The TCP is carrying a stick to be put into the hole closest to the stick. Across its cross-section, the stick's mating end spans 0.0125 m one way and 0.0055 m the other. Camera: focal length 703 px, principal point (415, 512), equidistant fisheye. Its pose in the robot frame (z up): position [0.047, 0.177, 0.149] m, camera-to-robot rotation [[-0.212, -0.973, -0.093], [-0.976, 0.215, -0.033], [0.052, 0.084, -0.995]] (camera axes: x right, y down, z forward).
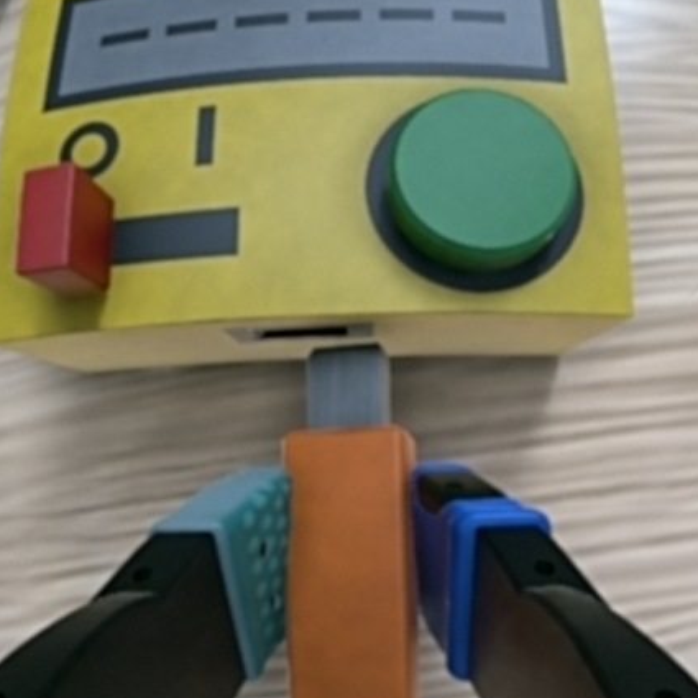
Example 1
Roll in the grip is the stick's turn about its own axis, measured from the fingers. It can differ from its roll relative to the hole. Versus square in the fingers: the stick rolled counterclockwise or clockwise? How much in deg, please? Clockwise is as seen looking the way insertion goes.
Counterclockwise, 12.0°
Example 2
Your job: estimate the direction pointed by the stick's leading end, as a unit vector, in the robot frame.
[0.97, -0.20, -0.13]
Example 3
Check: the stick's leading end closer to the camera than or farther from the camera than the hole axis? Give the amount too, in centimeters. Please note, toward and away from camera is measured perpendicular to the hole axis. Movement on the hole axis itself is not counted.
Closer, 0.2 cm
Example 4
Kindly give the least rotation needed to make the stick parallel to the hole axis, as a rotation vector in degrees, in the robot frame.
[-1, -7, 1]
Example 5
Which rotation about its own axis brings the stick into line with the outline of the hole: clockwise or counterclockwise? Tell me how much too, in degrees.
Clockwise, 13.7°
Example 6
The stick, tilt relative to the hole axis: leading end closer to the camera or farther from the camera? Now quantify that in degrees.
Farther, 7.2°
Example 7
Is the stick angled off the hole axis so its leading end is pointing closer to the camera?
No
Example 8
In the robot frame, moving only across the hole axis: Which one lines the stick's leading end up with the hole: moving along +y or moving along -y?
+y
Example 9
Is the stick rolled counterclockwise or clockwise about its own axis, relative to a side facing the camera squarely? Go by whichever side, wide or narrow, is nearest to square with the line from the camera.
Counterclockwise
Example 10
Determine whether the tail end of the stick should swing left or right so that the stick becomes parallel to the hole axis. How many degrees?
Right, 1.1°
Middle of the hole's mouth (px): (301, 332)
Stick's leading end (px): (348, 347)
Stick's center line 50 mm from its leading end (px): (353, 656)
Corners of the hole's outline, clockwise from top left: (254, 331), (344, 327), (346, 335), (261, 338)
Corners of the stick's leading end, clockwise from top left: (306, 346), (381, 339), (389, 348), (317, 354)
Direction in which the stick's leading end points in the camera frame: [-0.02, -1.00, 0.04]
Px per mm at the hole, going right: 6.0
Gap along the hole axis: 0.3 cm
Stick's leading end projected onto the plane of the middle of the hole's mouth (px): (348, 329)
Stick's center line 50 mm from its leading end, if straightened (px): (357, 648)
